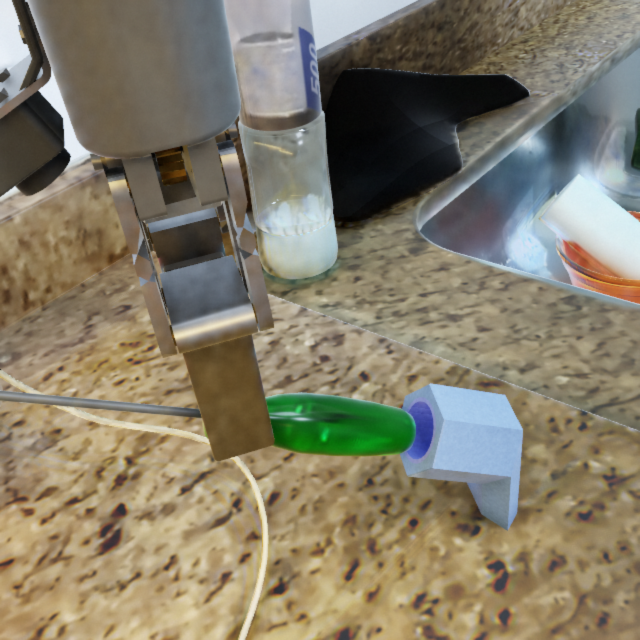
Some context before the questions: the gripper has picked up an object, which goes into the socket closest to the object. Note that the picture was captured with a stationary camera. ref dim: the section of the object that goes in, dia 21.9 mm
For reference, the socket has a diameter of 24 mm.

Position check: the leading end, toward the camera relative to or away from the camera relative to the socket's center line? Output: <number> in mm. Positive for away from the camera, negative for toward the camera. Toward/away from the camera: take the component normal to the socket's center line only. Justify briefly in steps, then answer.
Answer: Leading end at [407, 432], socket at [418, 430]
Gap along the axis ≈ 6.3 mm
Pushed straight in, it lands at [421, 434]
Its miss has a component of 3.6 px toward the camera
Scale that way ≈ 1.23 px/mm
Offset = 3.6 / 1.23 = 2.9 mm
Final answer: -2.9
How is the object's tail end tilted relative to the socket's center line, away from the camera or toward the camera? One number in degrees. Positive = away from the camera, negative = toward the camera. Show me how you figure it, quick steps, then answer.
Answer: Leading end at [407, 432]
50 mm back along its center line: [299, 422]
If it were straight, that would be at [295, 418]
The difference has a component of 4.4 px toward the camera
At about 0.96 px/mm, that's 4.4 / 0.96 = 4.6 mm
Its tail end leans asin(4.6 / 50) = 5° that way, so its leading end points away from the camera
Final answer: -5
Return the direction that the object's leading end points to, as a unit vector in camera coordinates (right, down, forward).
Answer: [0.88, 0.14, 0.46]
